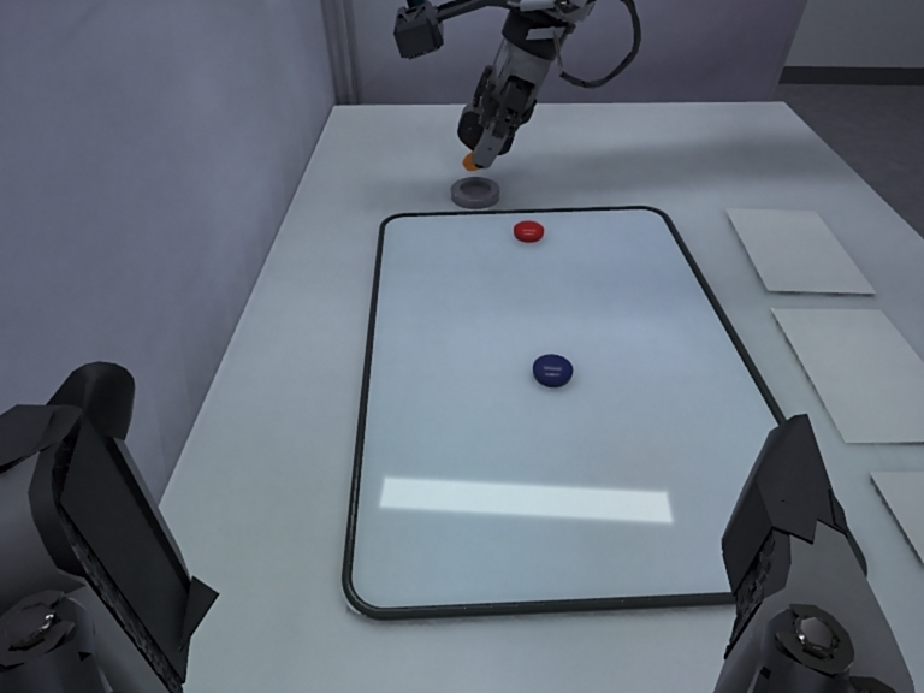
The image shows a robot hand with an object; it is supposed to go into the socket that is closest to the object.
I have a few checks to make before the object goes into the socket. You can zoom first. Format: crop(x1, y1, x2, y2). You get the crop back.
crop(420, 130, 550, 260)
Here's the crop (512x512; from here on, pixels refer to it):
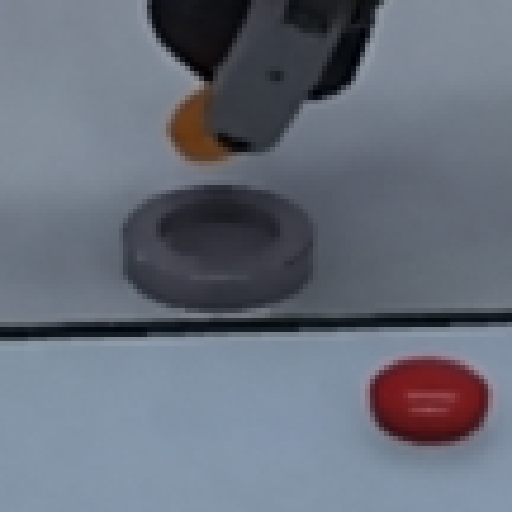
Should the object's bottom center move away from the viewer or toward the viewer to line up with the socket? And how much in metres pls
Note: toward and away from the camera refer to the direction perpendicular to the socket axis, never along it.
Can't tell exactly from this view: somewhere between 0.0100 m toward and 0.0020 m away. A closer look or another angle would help.
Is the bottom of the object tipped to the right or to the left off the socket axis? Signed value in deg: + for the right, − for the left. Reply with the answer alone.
21
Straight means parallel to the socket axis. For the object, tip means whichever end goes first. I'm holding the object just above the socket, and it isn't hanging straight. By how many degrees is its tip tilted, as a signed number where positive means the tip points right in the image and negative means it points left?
21°
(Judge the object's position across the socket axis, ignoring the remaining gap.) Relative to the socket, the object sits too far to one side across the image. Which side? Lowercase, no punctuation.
right
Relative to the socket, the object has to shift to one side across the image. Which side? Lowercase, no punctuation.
left
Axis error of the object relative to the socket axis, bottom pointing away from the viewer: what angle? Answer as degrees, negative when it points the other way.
1
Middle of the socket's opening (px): [218, 229]
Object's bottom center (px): [228, 132]
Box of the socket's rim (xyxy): [157, 200, 279, 259]
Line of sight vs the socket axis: 62 degrees
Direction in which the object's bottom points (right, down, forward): [0.36, 0.68, 0.64]
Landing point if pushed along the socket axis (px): [227, 229]
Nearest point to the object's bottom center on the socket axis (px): [219, 131]
